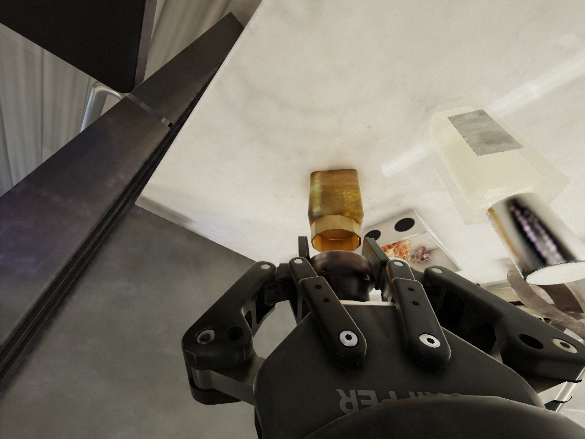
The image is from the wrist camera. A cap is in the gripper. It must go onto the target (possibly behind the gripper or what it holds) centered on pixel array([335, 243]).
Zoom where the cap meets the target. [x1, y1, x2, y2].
[270, 180, 410, 320]
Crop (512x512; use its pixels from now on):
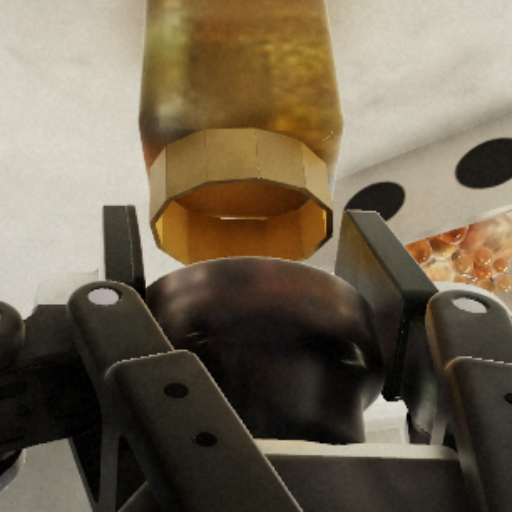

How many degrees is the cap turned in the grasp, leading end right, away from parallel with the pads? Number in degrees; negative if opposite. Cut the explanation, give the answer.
4

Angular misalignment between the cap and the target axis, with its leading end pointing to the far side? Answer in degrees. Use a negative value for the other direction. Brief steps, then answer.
If it were straight, the cap would be seen about 65° from end-on
It's seen about 57° from end-on
Its tail end leans 65 - 57 = 8° to the near side, so its leading end points to the far side
Final answer: 8

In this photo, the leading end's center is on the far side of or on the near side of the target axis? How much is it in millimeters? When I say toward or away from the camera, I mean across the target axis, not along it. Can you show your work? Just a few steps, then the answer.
Leading end at [247, 318], target at [240, 230]
Gap along the axis ≈ 22.0 mm
Pushed straight on, it lands at [240, 222]
Its miss has a component of 7.5 px to the near side
Scale that way ≈ 2.51 px/mm
Offset = 7.5 / 2.51 = 3.0 mm
Final answer: Near side, 3.0 mm

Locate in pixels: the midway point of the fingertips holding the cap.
[230, 245]

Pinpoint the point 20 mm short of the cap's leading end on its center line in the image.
[254, 416]

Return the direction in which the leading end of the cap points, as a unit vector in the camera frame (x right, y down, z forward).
[0.09, -0.70, 0.71]
